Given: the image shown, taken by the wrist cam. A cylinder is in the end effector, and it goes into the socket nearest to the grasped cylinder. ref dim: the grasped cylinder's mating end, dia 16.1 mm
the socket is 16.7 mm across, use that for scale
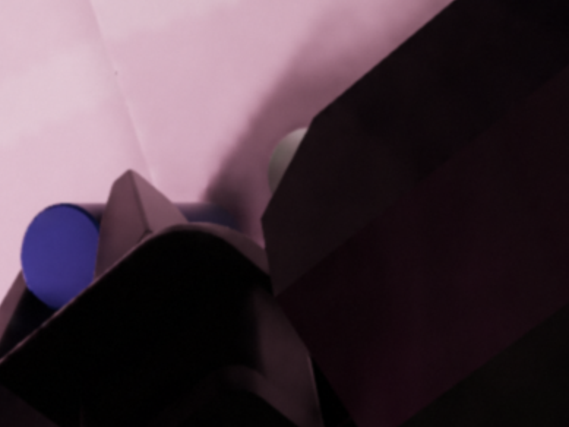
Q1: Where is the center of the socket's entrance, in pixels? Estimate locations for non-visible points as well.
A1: (311, 174)
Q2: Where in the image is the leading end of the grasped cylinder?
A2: (207, 246)
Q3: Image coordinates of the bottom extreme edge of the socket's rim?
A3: (313, 221)
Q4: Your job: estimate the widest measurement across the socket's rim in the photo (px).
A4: 94
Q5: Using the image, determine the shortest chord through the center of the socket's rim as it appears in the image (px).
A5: 86
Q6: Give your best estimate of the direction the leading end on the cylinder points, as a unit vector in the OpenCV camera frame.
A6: [0.49, 0.18, 0.85]
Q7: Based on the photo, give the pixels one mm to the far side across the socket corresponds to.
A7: 5.1
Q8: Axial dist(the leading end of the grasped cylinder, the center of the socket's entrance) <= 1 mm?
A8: No
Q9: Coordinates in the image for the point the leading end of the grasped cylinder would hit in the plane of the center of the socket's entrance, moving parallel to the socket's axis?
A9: (215, 245)
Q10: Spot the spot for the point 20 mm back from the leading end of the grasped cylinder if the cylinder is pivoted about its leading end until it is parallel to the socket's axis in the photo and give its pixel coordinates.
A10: (157, 250)
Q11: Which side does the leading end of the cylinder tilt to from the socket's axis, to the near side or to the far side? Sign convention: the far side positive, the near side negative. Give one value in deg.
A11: -1
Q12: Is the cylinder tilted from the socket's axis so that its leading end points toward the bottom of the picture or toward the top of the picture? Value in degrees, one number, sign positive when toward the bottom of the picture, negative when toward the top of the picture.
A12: 0
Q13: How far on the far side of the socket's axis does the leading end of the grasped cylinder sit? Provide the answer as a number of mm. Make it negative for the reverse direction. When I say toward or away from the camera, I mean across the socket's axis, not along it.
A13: 20.0
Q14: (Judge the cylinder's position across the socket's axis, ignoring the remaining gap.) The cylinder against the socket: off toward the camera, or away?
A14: away
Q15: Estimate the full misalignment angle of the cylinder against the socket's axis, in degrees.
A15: 1
